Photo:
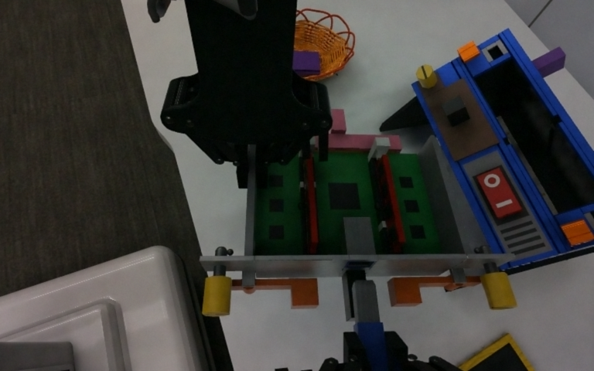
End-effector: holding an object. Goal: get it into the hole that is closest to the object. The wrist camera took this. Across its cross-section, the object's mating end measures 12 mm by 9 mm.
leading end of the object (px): (363, 281)
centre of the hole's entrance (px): (360, 264)
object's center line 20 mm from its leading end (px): (367, 317)
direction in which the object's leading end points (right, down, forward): [-0.02, -0.88, 0.48]
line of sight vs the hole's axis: 74 degrees
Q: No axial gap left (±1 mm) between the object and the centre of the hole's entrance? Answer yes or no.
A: no
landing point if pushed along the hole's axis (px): (361, 265)
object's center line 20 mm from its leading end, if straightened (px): (367, 317)
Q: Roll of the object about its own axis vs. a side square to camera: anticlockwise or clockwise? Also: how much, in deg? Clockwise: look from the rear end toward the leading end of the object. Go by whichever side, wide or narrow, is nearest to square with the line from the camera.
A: 14 degrees clockwise
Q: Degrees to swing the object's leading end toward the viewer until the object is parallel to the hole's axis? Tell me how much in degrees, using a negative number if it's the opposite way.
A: -1
